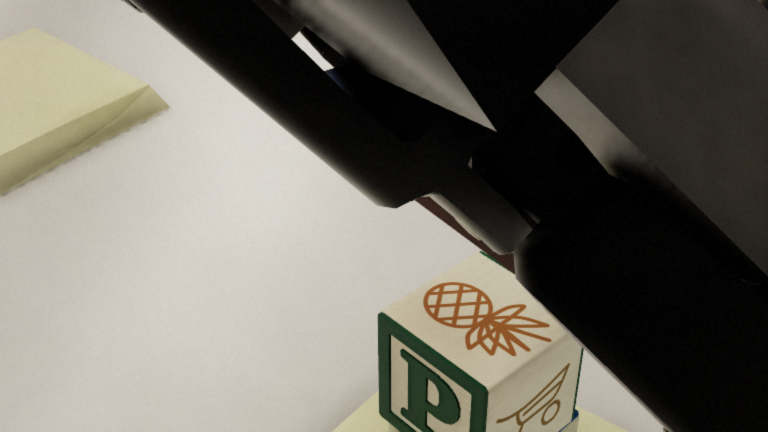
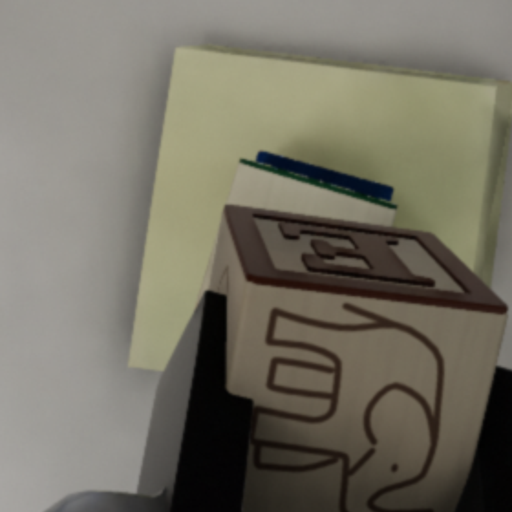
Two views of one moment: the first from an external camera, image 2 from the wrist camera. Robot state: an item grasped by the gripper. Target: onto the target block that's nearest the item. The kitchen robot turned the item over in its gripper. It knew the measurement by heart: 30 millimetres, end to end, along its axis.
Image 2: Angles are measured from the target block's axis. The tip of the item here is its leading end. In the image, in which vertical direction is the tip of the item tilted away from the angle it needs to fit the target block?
Up
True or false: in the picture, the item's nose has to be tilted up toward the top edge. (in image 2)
False
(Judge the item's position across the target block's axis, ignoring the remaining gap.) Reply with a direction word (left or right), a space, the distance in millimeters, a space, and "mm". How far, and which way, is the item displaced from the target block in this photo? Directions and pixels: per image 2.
right 4.8 mm
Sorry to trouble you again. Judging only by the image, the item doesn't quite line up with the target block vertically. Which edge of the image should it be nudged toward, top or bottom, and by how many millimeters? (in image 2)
Top, 5.1 mm
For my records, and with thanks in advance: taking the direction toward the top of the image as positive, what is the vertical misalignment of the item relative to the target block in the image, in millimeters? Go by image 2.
-5.1 mm
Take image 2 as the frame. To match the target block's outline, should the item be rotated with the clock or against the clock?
with
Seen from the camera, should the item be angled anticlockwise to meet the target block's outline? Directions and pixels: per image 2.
No
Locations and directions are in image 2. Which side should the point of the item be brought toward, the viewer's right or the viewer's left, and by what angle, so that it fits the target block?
The viewer's right, 12.8°
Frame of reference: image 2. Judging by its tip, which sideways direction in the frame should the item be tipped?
Right
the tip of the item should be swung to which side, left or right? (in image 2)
right
